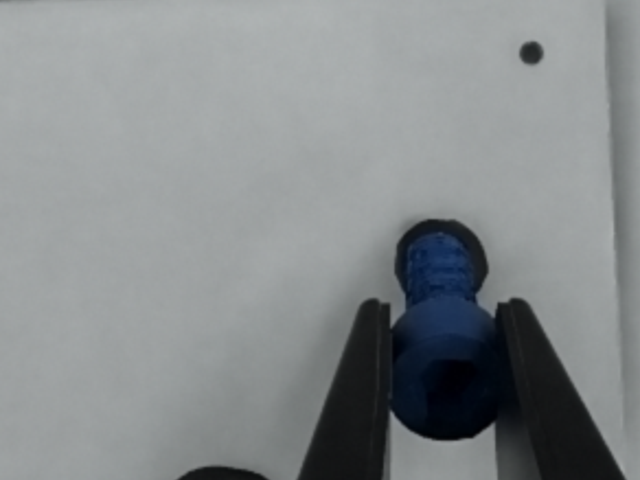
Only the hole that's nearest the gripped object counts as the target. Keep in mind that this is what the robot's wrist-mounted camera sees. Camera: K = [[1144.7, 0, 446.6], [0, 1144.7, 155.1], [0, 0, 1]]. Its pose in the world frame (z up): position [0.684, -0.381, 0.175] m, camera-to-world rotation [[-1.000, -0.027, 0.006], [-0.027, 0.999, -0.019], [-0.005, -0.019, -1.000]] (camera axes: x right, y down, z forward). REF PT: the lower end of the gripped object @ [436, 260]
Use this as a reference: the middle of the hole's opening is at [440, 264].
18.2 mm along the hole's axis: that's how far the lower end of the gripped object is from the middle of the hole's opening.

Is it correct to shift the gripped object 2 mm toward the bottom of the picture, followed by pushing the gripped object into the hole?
Not yet. Tilt the gripped object's back end 2° to the left and 22° toward the top of the picture, pivoting on its leading end. Then make that move, and push it straight in.
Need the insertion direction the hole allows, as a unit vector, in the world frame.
[0.00, 0.00, -1.00]
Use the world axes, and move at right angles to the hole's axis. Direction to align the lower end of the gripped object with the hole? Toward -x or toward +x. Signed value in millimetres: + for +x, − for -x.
0
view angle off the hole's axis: 4°
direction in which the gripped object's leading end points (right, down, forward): [-0.03, -0.35, 0.94]
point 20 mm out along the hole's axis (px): [438, 276]
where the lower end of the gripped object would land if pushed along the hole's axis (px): [438, 251]
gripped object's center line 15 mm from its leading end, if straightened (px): [434, 270]
